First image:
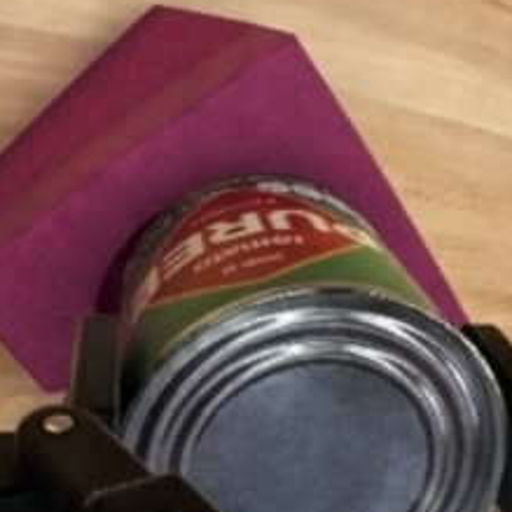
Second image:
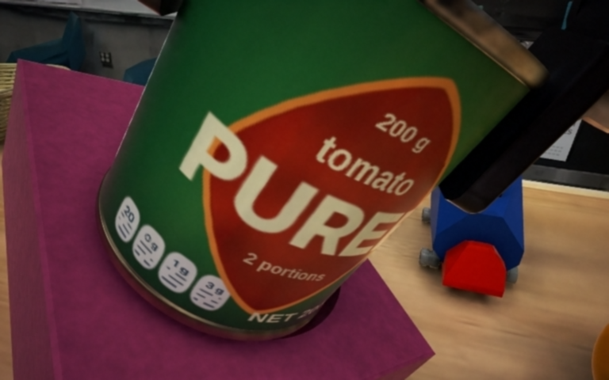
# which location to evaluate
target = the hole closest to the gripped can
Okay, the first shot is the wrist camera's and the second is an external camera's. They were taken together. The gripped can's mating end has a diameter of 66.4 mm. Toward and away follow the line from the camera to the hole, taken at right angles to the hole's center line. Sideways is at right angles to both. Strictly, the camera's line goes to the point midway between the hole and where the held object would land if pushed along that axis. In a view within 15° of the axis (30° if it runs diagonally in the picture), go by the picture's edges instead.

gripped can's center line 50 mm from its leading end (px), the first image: (292, 407)

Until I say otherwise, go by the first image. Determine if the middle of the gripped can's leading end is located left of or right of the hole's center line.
right

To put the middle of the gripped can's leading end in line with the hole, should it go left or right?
left
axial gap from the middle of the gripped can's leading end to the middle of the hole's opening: 2.7 mm
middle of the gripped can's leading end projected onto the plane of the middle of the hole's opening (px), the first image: (256, 304)
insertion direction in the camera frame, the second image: [-0.48, 0.73, 0.49]
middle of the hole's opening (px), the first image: (237, 326)
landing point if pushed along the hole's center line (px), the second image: (221, 237)

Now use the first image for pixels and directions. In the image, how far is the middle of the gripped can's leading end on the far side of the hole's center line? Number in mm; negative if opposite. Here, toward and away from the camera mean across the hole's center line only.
-3.2
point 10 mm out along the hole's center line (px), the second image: (254, 207)

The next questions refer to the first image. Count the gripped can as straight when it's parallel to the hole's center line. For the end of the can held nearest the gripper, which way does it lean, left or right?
left

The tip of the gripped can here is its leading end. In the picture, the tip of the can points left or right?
right
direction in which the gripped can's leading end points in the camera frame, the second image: [-0.53, 0.71, 0.46]
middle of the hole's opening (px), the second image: (239, 231)
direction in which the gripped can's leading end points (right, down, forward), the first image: [-0.05, -0.42, 0.91]
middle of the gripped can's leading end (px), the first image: (258, 308)
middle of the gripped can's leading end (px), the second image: (225, 230)
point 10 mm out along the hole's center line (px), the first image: (244, 343)
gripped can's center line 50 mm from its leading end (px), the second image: (326, 80)
